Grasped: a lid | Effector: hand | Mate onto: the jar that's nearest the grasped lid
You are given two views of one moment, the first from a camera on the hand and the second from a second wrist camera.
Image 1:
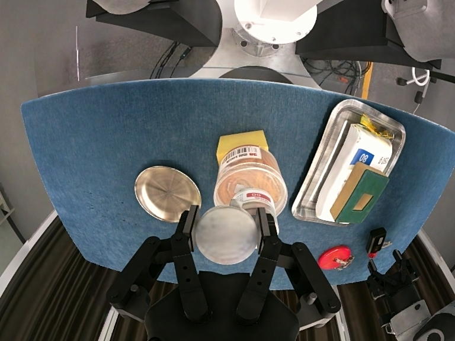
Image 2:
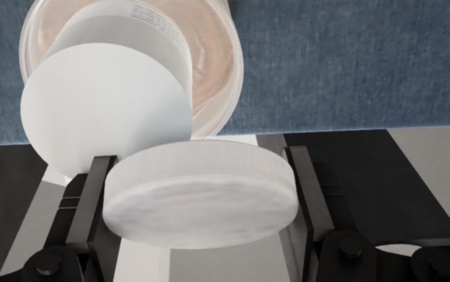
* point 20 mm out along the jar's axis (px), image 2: (96, 164)
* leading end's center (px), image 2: (200, 185)
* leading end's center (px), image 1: (226, 233)
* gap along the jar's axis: 14 mm
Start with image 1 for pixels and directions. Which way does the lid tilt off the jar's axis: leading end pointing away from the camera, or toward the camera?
away
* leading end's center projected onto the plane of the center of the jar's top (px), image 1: (227, 222)
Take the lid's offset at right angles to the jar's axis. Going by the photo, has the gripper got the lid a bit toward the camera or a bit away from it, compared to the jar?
A bit toward the camera, 15 mm.
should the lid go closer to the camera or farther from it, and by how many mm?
farther from the camera, 15 mm
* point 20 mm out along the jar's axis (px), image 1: (254, 249)
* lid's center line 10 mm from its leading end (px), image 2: (202, 219)
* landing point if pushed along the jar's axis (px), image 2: (199, 157)
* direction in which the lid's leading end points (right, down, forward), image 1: [0.03, -0.04, 1.00]
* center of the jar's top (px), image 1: (253, 233)
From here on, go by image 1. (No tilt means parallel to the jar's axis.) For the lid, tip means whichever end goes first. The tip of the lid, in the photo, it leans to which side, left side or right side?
left
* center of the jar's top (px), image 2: (108, 123)
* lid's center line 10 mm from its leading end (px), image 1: (226, 237)
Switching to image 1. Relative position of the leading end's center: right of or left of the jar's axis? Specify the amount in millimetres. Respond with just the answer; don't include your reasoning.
left, 25 mm
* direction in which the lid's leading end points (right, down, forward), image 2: [-0.06, -0.86, 0.50]
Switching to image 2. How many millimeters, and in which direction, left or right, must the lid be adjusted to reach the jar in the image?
28 mm, left
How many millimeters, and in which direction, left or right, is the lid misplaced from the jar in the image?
28 mm, right
